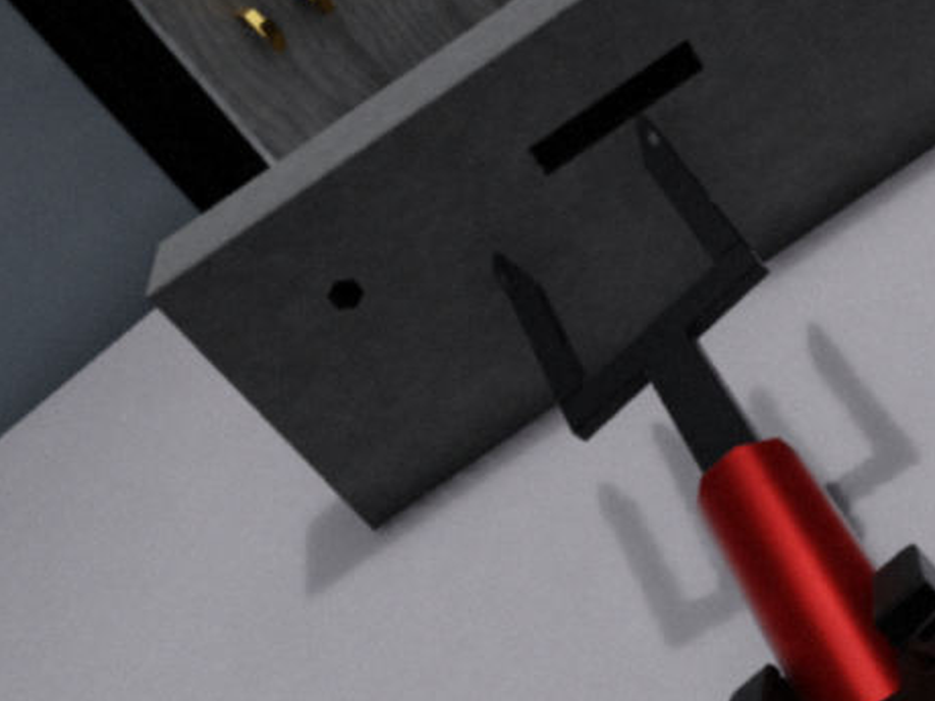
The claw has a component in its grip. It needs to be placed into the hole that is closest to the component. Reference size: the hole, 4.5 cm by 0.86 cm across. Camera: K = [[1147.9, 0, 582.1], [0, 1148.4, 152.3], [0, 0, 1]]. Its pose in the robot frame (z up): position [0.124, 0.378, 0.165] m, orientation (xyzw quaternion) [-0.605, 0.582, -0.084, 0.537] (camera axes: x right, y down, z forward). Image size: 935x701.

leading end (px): [570, 190]
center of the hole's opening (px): [616, 108]
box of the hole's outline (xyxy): [527, 39, 705, 176]
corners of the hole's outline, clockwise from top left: [527, 149], [687, 39], [705, 67], [546, 176]
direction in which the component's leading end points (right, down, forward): [-0.33, -0.50, 0.80]
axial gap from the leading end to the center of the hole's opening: 30.2 mm
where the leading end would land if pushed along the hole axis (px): [542, 141]
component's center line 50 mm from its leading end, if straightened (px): [633, 301]
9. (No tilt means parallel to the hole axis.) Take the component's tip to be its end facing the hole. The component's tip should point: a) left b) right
b
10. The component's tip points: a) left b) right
a
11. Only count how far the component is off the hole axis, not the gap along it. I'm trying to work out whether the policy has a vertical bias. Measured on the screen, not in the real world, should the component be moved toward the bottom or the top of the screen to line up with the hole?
Top
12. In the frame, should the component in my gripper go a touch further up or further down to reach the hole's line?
up
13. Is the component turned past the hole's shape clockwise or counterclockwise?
counterclockwise
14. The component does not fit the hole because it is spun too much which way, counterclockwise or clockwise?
counterclockwise
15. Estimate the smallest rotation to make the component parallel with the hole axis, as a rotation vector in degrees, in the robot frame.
[-8, 10, 0]
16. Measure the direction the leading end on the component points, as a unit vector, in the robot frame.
[0.79, 0.58, 0.22]
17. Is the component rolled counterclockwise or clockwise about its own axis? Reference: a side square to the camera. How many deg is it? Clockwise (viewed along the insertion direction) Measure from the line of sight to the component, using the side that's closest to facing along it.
counterclockwise, 16 deg
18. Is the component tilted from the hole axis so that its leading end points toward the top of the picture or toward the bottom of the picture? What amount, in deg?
up, 11 deg
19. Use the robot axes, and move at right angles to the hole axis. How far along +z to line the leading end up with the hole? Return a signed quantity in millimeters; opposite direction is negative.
-3.7
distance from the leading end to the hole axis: 18.9 mm
